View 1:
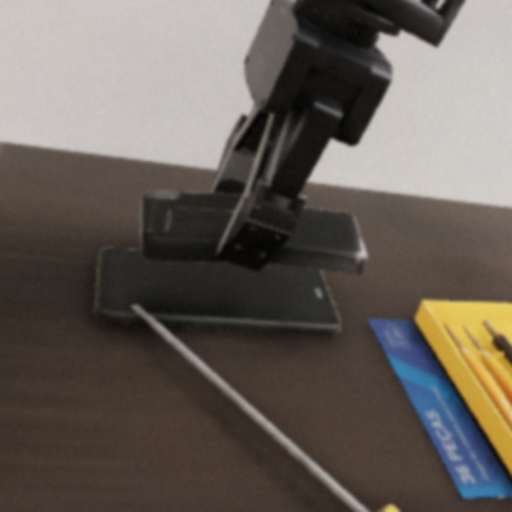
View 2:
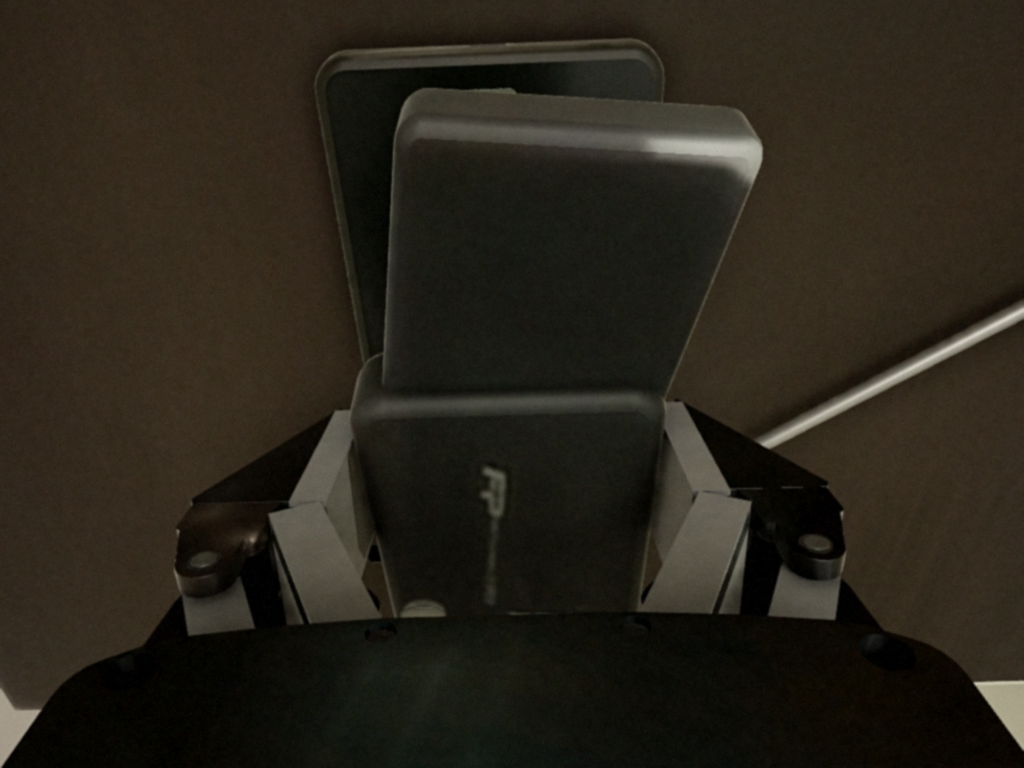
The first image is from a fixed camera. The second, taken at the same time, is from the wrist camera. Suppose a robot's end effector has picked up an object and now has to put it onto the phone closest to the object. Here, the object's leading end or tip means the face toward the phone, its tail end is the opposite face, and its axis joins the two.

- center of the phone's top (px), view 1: (218, 285)
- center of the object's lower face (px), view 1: (249, 241)
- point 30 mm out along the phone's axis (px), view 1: (226, 244)
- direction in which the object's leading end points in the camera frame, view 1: [-0.11, 0.83, 0.55]
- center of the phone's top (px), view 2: (503, 363)
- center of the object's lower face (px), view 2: (518, 410)
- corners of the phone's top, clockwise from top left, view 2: (307, 59), (668, 44), (627, 556), (398, 565)
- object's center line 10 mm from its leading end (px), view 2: (519, 444)
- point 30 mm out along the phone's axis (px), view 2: (504, 439)
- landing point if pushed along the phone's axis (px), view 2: (514, 320)
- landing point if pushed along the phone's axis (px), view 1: (239, 289)
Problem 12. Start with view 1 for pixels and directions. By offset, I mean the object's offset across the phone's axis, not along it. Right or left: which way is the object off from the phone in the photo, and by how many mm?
Right, 13 mm
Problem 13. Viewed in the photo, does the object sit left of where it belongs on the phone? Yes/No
No
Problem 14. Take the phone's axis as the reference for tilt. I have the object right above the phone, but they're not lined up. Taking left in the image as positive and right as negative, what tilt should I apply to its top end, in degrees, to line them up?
-5°
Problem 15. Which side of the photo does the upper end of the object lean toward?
The left.
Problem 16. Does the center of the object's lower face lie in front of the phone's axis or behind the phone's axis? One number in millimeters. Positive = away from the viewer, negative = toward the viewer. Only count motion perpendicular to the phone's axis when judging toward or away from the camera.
-1
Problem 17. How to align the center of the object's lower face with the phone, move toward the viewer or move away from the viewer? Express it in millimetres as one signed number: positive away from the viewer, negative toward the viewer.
1
